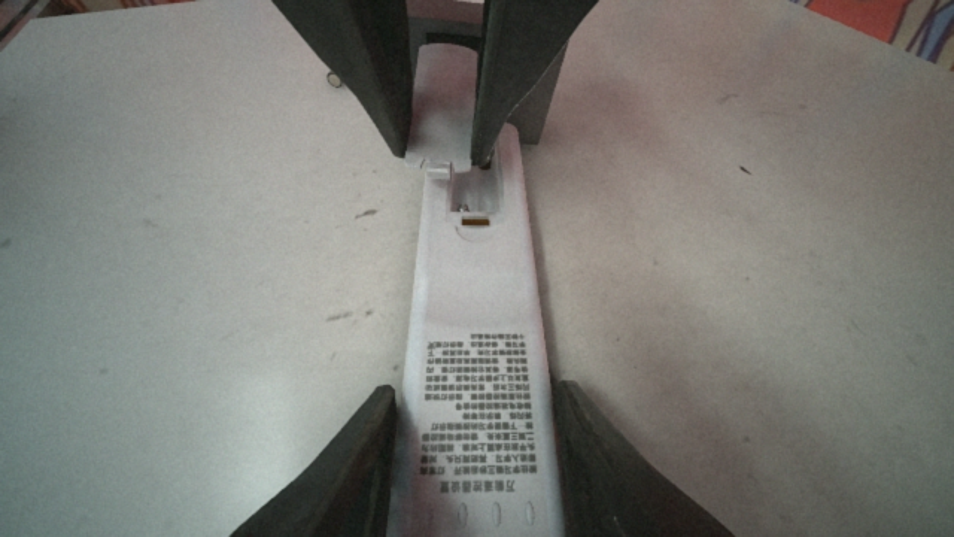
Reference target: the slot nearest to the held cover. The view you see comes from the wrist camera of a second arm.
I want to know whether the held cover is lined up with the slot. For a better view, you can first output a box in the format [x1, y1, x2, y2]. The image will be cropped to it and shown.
[340, 0, 580, 240]
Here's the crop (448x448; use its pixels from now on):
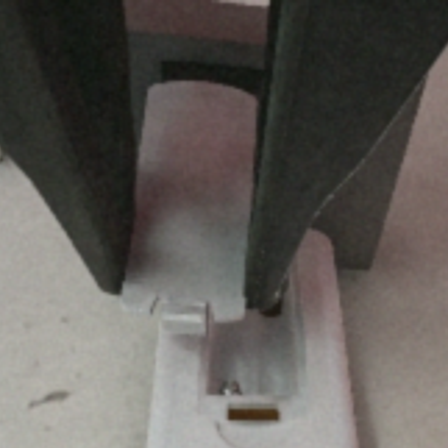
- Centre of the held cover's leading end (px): (204, 86)
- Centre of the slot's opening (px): (217, 78)
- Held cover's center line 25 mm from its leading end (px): (196, 172)
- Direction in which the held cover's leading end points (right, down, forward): [0.05, -0.96, 0.27]
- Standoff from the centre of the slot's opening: 8.7 mm
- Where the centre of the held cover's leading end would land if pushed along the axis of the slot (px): (206, 69)
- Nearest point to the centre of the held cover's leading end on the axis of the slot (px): (216, 95)
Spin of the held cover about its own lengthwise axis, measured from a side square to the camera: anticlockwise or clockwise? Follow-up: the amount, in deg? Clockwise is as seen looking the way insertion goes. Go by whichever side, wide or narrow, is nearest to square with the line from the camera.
6 degrees anticlockwise
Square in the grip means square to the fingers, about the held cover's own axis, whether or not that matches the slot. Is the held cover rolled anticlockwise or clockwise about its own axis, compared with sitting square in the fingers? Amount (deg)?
1 degree anticlockwise
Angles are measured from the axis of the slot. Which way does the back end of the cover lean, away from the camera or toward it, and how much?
Away from the camera, 16 degrees.
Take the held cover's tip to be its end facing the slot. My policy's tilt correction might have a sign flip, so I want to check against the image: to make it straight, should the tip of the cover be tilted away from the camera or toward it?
The tip should be tilted away from the camera.
